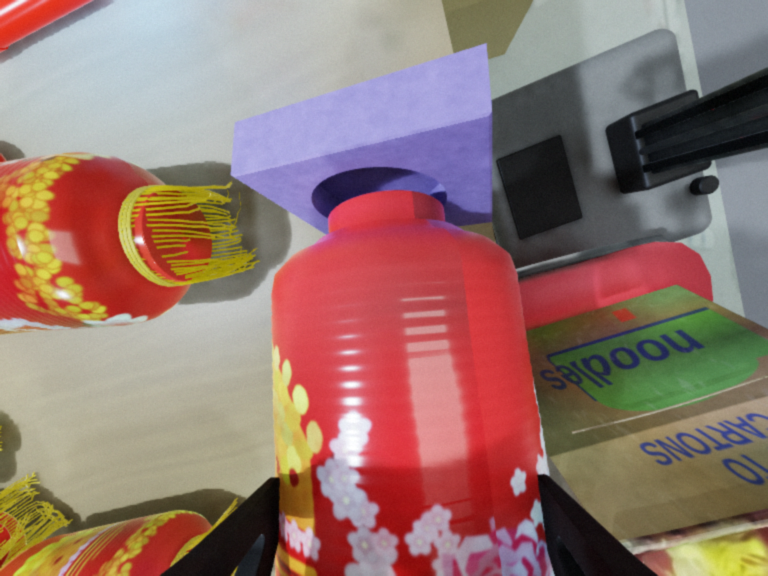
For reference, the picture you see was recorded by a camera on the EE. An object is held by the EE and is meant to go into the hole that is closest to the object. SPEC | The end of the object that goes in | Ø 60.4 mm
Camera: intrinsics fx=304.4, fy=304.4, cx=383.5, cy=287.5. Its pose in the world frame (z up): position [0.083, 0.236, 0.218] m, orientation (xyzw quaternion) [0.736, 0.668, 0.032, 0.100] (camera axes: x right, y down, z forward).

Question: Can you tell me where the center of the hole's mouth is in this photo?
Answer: x=379, y=204
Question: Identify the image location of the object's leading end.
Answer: x=386, y=217
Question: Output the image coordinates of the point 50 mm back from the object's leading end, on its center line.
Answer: x=395, y=318
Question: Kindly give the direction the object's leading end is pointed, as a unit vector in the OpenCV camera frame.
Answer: [-0.08, -0.98, 0.17]
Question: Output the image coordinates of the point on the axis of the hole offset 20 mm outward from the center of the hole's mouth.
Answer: x=380, y=245
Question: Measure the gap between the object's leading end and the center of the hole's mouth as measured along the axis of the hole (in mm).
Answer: 3.0 mm
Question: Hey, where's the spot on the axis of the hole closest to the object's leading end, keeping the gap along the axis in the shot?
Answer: x=379, y=210
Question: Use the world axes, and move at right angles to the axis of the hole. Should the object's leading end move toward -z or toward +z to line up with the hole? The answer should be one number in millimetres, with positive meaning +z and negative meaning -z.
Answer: 7.6
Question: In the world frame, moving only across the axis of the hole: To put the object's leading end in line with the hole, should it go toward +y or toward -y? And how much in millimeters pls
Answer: -y, 2.0 mm
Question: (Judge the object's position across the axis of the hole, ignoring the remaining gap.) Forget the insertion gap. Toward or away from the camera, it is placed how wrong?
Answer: Too far away from the camera
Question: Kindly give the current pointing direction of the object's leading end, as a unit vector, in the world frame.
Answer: [-0.94, -0.02, -0.35]
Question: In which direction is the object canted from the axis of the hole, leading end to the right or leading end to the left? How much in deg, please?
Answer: Left, 4°
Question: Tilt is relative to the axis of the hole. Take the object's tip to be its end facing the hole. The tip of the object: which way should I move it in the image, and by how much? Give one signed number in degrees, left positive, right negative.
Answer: -4°
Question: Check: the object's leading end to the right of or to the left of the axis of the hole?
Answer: Right
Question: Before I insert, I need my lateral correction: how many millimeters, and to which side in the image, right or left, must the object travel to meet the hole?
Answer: 3.0 mm, left
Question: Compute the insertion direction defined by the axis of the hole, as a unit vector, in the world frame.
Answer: [-0.93, 0.05, -0.35]
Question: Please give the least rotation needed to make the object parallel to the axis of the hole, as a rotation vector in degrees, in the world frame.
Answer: [1, 0, -4]
